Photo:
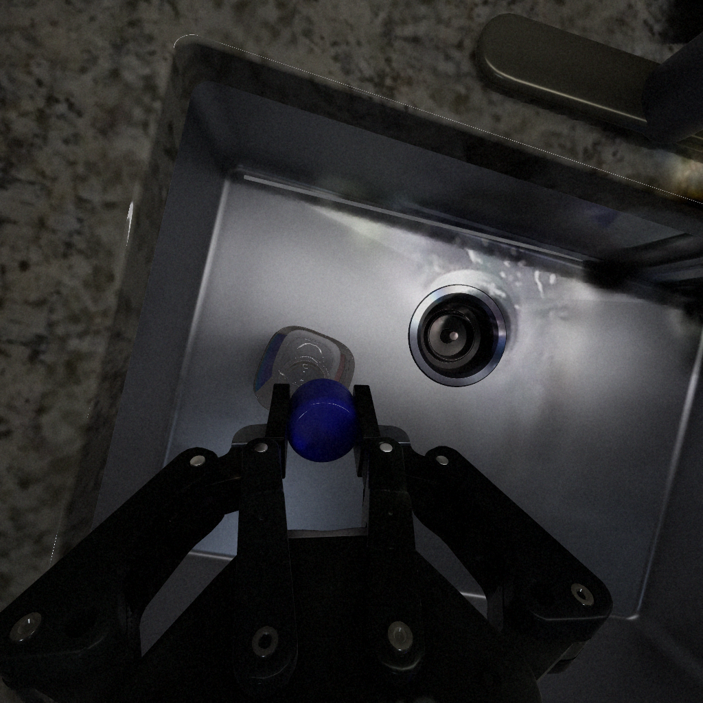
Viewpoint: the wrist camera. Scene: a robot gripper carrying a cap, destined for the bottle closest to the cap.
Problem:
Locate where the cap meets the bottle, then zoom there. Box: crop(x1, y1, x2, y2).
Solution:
crop(270, 330, 410, 470)
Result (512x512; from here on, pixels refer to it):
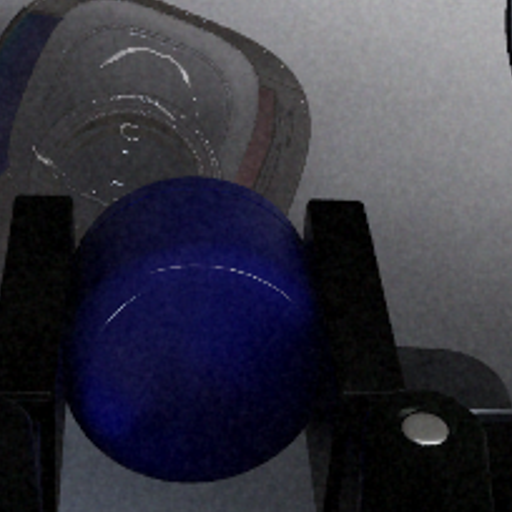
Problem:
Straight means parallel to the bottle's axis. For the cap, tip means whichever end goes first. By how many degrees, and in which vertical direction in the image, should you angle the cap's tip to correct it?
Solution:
15° down
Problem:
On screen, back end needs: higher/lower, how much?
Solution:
Higher, 15°
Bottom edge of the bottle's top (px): (124, 289)
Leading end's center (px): (191, 288)
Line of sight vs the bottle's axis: 8°
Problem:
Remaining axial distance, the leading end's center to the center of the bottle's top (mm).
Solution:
Unclear from nearly end-on: roughly 27 to 47 mm. A look from the side would settle it.
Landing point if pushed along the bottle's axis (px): (184, 247)
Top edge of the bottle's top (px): (123, 122)
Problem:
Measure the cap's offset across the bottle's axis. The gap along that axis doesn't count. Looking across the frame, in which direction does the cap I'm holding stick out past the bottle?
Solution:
To the right.
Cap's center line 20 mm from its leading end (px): (196, 368)
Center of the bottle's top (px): (123, 205)
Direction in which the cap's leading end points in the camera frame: [-0.11, -0.30, 0.95]
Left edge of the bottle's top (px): (38, 207)
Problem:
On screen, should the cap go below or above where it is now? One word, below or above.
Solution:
above
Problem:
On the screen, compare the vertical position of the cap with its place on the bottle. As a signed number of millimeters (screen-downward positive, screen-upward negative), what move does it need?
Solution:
-6.5 mm
